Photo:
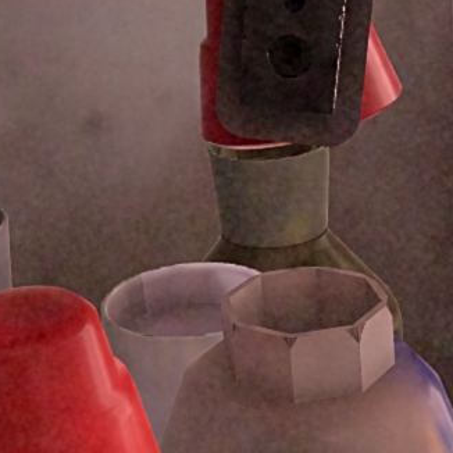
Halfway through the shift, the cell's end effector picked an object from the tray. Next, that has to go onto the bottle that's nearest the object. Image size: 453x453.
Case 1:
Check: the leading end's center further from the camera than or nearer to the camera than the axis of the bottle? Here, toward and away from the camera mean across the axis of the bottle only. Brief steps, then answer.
Leading end at (301, 114), bottle at (304, 299)
Gap along the axis ≈ 28.1 mm
Pushed straight on, it lands at (312, 266)
Its miss has a component of 32.1 px further from the camera
Scale that way ≈ 2.39 px/mm
Offset = 32.1 / 2.39 = 13.4 mm
Answer: Further
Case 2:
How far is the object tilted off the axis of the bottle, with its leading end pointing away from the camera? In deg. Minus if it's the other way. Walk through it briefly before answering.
Leading end at (301, 114)
10 mm back along its center line: (288, 59)
If it were straight, that would be at (297, 57)
The difference has a component of 0.3 px further from the camera
At about 1.38 px/mm, that's 0.3 / 1.38 = 0.2 mm
Its tail end leans asin(0.2 / 10) = 1° that way, so its leading end points nearer to the camera
Answer: -1
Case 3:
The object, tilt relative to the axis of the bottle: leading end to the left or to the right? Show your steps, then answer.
Leading end at (301, 114)
10 mm back along its center line: (288, 59)
If it were straight, that would be at (297, 57)
The difference has a component of 9.8 px to the left
At about 5.92 px/mm, that's 9.8 / 5.92 = 1.7 mm
Its tail end leans asin(1.7 / 10) = 10° that way, so its leading end points to the right
Answer: Right
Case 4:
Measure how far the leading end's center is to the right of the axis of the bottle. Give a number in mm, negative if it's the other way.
1.7
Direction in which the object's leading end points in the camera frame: [0.25, 0.94, 0.22]
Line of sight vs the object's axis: 75 degrees
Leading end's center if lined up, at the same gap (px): (292, 138)
